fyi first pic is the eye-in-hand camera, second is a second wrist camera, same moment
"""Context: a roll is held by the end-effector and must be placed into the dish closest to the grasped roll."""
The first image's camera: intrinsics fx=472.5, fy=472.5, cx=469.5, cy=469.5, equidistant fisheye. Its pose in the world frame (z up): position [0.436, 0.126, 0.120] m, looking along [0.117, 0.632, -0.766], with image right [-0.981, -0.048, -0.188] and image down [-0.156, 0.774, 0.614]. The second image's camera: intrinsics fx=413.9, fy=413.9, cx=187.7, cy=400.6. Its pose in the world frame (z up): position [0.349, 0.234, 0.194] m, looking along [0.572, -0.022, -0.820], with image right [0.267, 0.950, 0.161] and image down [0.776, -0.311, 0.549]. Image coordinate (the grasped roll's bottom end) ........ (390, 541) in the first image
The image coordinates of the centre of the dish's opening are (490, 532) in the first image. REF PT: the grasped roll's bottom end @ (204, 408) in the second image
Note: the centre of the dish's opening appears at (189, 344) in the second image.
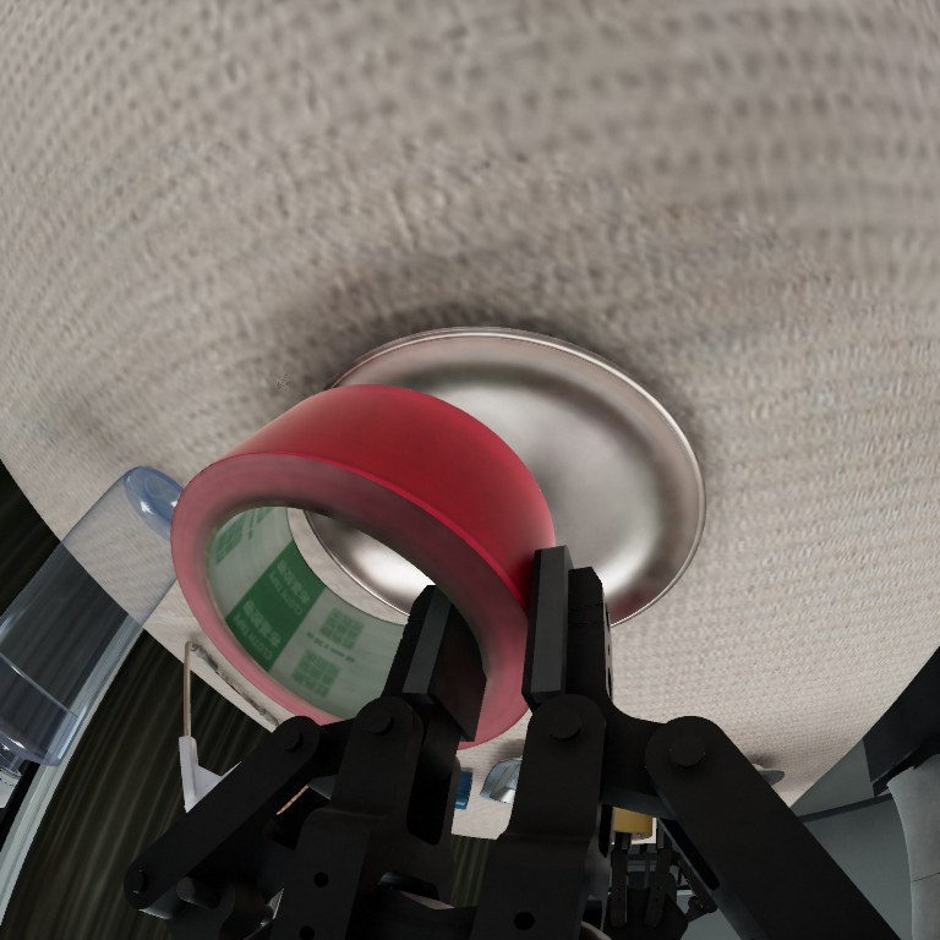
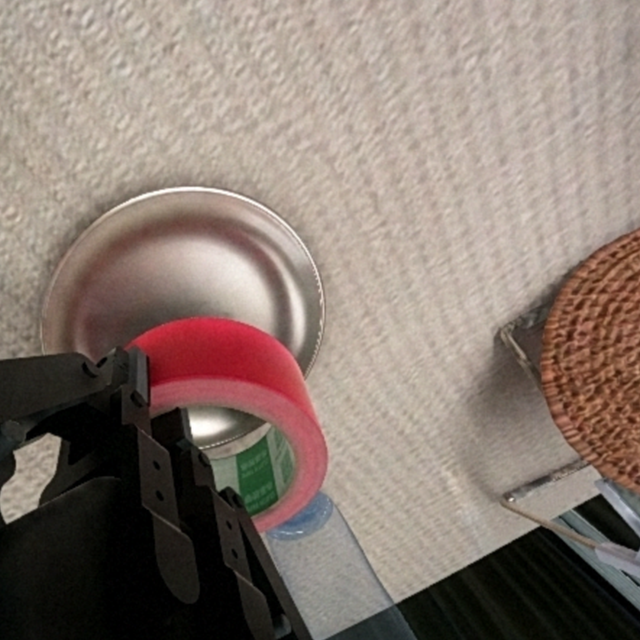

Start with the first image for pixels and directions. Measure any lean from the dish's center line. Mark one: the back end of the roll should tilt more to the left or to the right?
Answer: right
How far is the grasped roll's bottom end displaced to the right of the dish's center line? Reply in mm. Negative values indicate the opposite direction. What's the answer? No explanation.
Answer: -29
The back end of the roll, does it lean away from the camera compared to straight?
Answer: No
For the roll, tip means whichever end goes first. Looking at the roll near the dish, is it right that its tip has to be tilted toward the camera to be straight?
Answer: Yes
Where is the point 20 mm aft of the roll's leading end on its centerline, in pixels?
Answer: (365, 581)
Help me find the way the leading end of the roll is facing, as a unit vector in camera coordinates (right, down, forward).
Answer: [0.21, -0.45, 0.87]
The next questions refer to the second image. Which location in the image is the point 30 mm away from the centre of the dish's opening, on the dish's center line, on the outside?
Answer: (200, 375)
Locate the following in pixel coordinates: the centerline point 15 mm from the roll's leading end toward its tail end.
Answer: (204, 428)
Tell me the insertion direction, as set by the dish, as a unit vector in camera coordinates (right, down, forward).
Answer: [-0.16, -0.55, 0.82]
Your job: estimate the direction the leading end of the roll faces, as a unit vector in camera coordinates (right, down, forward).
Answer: [0.01, -0.63, 0.78]
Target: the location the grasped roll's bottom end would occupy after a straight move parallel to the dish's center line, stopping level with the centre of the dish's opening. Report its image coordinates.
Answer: (199, 394)
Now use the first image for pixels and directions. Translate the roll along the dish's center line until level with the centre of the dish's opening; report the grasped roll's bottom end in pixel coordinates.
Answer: (402, 511)
